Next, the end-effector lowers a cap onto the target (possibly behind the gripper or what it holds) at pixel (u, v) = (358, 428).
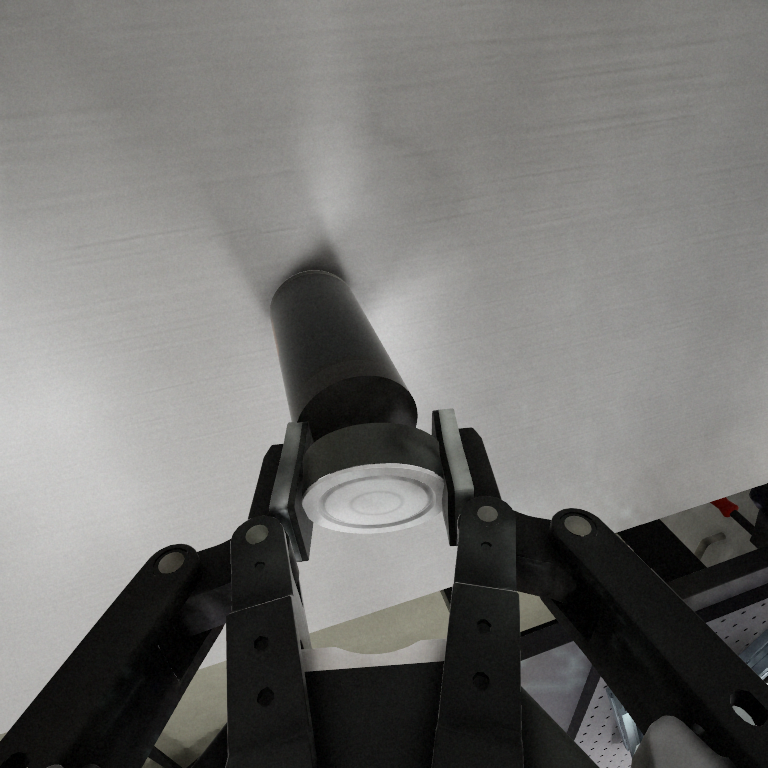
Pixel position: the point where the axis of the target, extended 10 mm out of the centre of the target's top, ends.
[366, 449]
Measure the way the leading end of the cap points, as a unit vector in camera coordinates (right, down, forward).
[-0.08, -0.77, 0.63]
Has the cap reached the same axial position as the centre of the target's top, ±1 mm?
no
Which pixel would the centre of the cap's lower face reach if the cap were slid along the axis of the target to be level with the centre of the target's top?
[358, 424]
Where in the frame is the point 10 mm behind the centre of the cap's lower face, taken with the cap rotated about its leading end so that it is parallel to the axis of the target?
[383, 487]
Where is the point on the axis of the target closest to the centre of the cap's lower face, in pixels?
[373, 466]
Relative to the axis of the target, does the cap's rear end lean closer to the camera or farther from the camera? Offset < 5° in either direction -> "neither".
farther
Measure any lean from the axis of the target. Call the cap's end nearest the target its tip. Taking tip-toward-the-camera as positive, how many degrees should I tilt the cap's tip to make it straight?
-13 degrees
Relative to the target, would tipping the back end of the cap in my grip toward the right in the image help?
Yes
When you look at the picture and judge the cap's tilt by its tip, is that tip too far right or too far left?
The tip is too far right.
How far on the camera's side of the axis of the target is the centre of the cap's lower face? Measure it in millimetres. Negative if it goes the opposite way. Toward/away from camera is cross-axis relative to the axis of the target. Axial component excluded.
1.5
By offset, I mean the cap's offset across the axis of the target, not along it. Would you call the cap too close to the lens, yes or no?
Yes
